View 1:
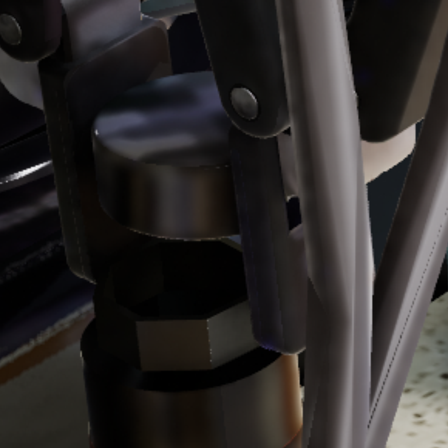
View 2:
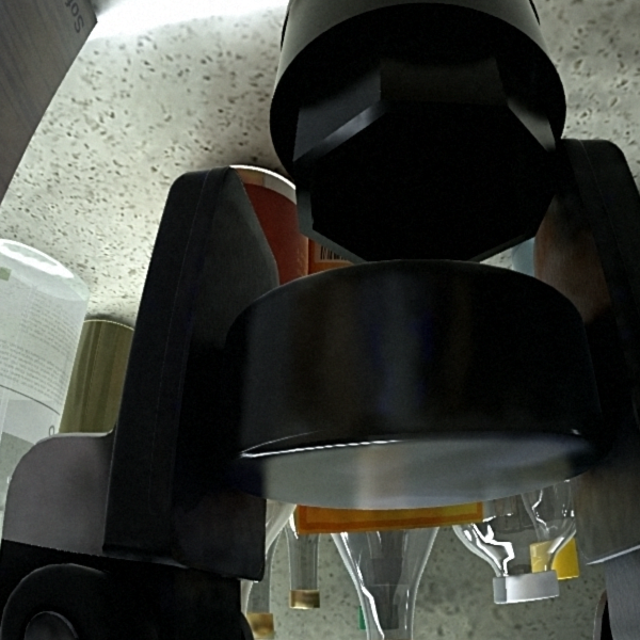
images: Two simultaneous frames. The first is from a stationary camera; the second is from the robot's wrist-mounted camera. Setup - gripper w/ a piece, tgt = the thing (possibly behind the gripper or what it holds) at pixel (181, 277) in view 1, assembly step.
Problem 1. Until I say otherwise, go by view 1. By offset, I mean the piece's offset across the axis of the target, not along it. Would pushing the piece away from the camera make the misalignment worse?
Yes

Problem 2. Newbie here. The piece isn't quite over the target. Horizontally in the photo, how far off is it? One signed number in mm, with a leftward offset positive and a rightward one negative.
-5 mm

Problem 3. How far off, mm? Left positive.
-5 mm
